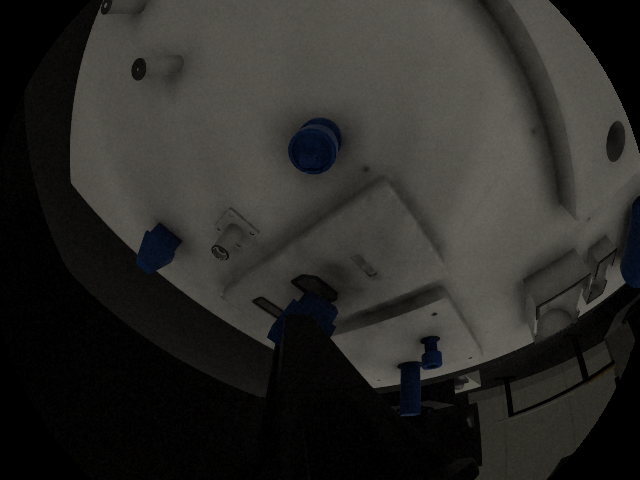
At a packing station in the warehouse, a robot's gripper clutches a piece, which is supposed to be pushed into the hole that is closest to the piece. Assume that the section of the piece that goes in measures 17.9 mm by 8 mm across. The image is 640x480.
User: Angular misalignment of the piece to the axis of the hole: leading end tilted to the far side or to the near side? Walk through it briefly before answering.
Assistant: Leading end at [321, 303]
10 mm back along its center line: [311, 318]
If it were straight, that would be at [317, 321]
The difference has a component of 1.4 px to the near side
At about 1.09 px/mm, that's 1.4 / 1.09 = 1.3 mm
Its tail end leans asin(1.3 / 10) = 7° that way, so its leading end points to the far side
Answer: far side
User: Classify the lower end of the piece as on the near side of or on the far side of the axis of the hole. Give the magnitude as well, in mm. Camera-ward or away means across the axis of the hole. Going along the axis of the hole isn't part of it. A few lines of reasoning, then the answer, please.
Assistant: Leading end at [321, 303], hole at [316, 289]
Gap along the axis ≈ 5.3 mm
Pushed straight in, it lands at [323, 294]
Its miss has a component of 3.1 px to the far side
Scale that way ≈ 1.23 px/mm
Offset = 3.1 / 1.23 = 2.5 mm
Answer: 2.5 mm to the far side
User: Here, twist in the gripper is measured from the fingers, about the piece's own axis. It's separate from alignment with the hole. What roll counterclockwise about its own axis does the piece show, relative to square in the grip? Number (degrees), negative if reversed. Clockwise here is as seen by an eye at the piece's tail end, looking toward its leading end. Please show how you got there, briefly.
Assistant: Across its leading end, its midline runs from [305, 292] to [337, 313]
Square in the fingers, that would run from [305, 293] to [337, 313]
So it's rolled about 2° clockwise
Answer: -2
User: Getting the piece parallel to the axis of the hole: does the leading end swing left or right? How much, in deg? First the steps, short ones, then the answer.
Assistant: Leading end at [321, 303]
10 mm back along its center line: [311, 318]
If it were straight, that would be at [317, 321]
The difference has a component of 6.7 px left
At about 2.3 px/mm, that's 6.7 / 2.3 = 2.9 mm
Its tail end leans asin(2.9 / 10) = 17° that way, so its leading end points right
Answer: 17° left
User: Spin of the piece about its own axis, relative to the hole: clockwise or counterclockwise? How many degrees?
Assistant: 25° counterclockwise
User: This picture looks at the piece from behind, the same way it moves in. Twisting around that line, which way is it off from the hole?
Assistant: Counterclockwise.
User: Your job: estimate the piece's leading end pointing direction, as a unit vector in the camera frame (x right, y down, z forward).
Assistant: [0.43, -0.45, 0.78]
